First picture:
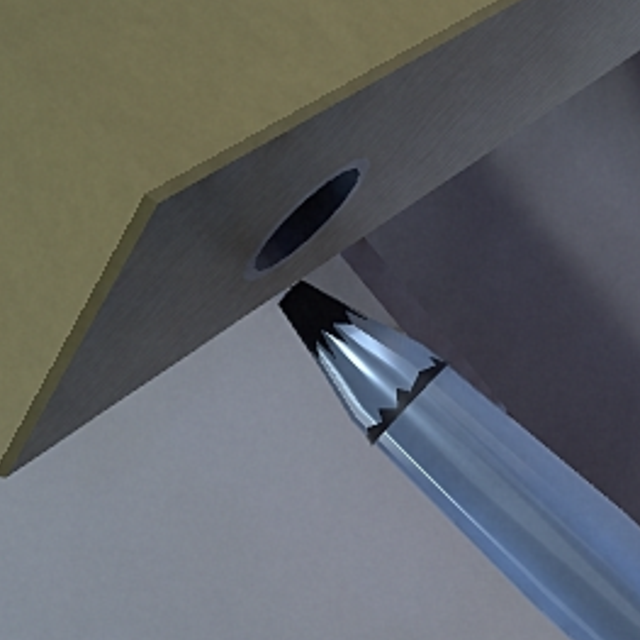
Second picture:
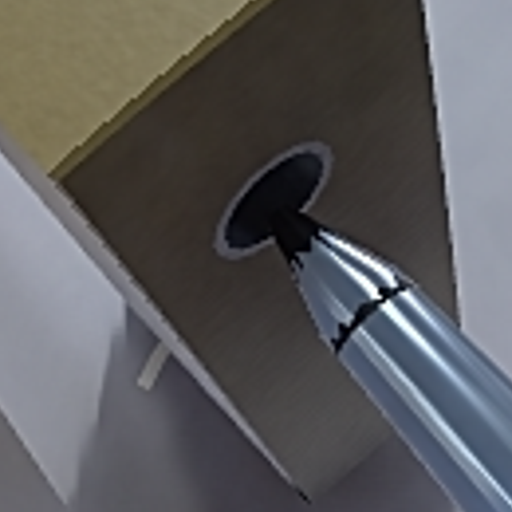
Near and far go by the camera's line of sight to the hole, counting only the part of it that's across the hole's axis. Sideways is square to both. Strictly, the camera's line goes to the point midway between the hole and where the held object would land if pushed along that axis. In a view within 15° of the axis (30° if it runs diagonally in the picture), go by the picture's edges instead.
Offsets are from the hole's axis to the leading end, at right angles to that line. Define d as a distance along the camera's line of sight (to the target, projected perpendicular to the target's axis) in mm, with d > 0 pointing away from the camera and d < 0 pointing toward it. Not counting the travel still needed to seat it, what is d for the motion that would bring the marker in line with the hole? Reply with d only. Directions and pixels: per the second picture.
5
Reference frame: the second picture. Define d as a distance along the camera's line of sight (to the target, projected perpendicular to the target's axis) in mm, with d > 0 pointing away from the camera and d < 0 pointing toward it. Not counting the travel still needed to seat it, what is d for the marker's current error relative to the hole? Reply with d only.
-5
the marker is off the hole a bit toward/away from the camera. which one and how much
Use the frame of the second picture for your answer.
toward, 5 mm
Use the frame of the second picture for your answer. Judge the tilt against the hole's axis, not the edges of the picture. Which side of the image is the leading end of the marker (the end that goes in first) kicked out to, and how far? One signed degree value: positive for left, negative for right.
-2°
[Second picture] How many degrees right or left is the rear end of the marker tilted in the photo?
2° left.
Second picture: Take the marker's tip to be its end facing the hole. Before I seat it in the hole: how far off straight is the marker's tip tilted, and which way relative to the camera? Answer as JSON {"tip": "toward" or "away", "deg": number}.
{"tip": "toward", "deg": 4}
